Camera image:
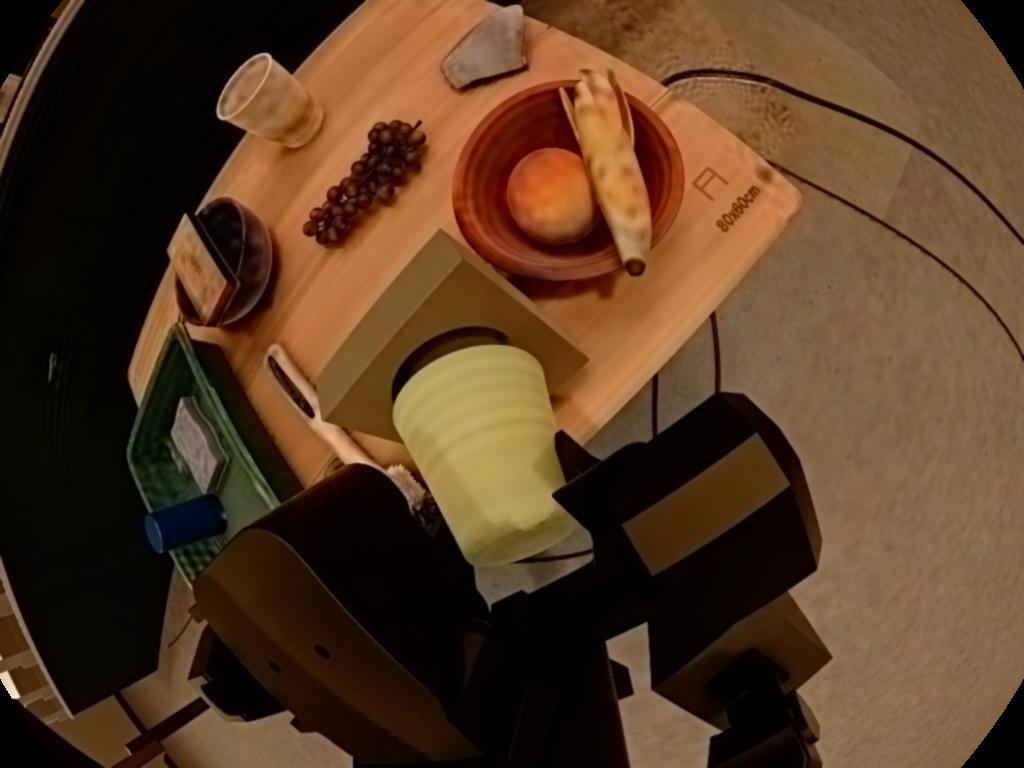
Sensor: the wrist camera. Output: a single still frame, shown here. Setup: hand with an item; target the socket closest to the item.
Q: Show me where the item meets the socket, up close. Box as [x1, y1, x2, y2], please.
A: [210, 160, 640, 590]
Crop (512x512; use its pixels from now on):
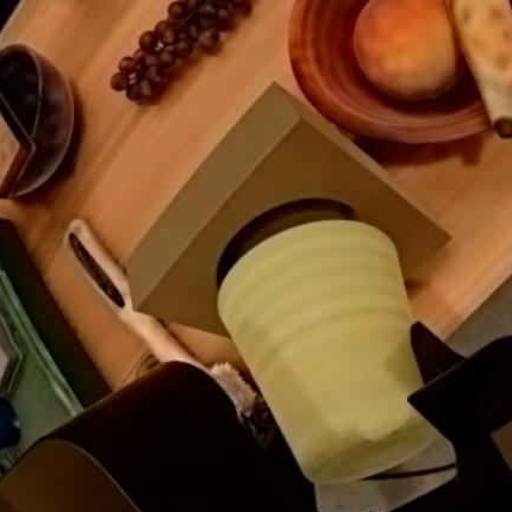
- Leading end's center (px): (310, 288)
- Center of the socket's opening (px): (294, 263)
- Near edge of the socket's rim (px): (268, 209)
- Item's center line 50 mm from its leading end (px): (350, 390)
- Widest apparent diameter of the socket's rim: 160 px
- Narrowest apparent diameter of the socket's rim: 105 px
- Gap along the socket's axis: 33.8 mm

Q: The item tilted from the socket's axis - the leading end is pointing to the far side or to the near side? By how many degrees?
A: Near side, 0.9 deg

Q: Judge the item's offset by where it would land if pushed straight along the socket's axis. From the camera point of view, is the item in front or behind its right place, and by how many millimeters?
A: In front, 20.6 mm

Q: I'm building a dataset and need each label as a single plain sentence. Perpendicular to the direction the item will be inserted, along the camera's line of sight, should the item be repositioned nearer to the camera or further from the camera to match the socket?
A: It should be repositioned further from the camera.

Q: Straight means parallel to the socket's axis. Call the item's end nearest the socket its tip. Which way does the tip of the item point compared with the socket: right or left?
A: Right

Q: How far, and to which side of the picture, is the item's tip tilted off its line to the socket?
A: 4.5° to the right
